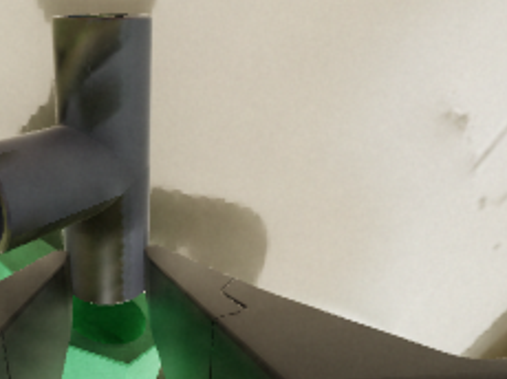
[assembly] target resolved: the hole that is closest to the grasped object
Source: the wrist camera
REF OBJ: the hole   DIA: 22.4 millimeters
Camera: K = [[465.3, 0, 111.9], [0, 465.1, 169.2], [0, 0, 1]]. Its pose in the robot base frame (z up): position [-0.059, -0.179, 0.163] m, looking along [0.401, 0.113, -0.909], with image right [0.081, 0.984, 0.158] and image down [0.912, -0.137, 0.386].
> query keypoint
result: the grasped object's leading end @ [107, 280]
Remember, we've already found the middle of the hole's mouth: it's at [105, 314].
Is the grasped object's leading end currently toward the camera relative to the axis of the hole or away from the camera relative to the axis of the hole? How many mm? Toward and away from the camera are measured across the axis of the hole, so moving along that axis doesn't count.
0.8 mm toward
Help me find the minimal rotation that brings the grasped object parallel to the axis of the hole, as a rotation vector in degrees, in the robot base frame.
[1, 3, -13]
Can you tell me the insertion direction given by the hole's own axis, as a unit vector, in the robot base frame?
[0.95, -0.30, 0.00]
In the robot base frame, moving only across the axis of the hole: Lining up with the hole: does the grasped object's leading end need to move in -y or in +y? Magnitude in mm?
1.8 mm +y
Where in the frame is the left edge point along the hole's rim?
[65, 302]
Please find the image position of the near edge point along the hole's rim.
[98, 342]
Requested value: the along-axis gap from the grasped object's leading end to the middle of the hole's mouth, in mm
10.8
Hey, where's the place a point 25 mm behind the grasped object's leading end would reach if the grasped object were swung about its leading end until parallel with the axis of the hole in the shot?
[129, 194]
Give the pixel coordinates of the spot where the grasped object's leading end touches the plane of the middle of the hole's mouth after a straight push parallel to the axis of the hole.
[98, 314]
